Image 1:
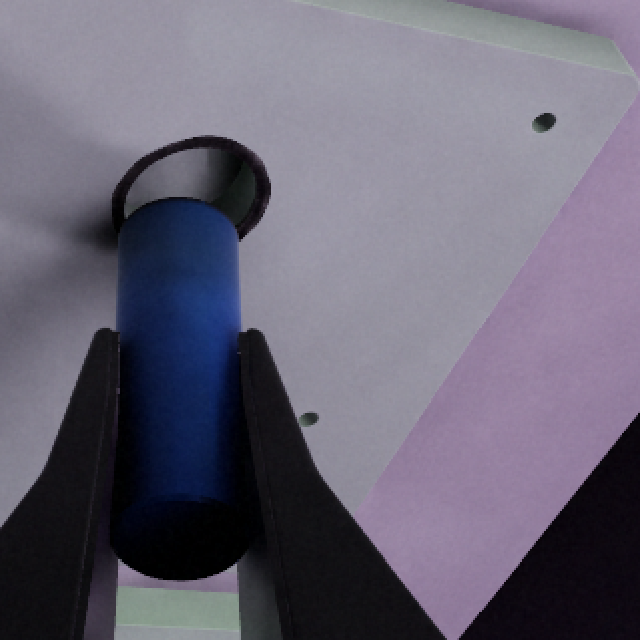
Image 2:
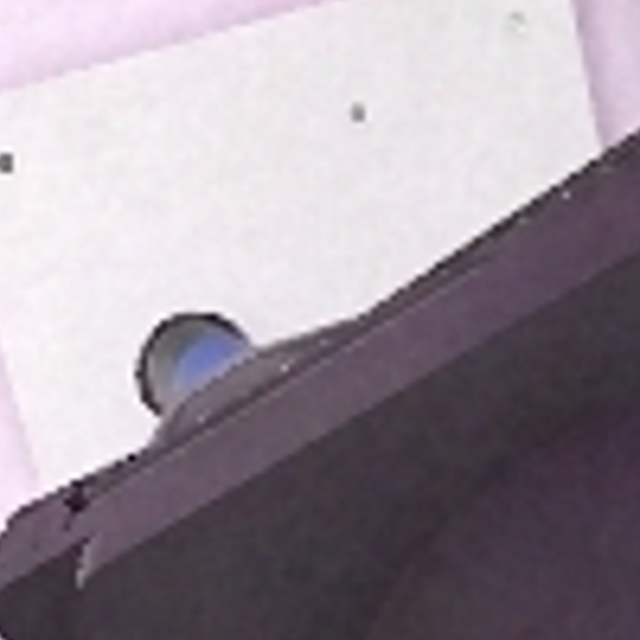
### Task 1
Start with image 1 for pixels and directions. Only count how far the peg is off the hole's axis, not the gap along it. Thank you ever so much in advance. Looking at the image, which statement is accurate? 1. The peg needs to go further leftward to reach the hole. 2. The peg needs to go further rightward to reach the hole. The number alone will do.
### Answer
2

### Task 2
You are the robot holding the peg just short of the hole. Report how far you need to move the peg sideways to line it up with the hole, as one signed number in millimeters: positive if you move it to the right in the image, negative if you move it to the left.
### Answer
+3.3 mm

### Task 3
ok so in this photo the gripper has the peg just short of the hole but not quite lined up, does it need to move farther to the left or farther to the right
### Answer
farther to the right

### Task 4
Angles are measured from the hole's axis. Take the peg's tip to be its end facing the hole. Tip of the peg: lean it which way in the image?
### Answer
Left

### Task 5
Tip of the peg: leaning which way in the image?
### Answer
Right

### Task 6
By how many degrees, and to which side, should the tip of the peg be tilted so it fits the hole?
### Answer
12° to the left

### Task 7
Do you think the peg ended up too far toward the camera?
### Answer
No

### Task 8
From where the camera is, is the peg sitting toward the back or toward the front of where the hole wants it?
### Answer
back
